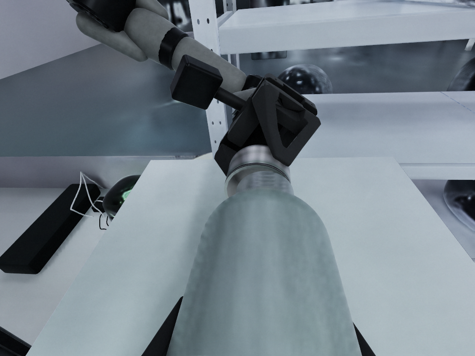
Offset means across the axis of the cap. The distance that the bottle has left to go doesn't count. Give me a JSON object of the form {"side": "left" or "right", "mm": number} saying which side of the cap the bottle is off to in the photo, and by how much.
{"side": "right", "mm": 5}
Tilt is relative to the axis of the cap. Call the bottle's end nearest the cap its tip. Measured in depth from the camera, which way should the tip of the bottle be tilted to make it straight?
Toward the camera
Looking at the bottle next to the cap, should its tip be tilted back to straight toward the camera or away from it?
Its tip should be tilted back toward the camera.
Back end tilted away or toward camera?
toward
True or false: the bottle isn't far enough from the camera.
True
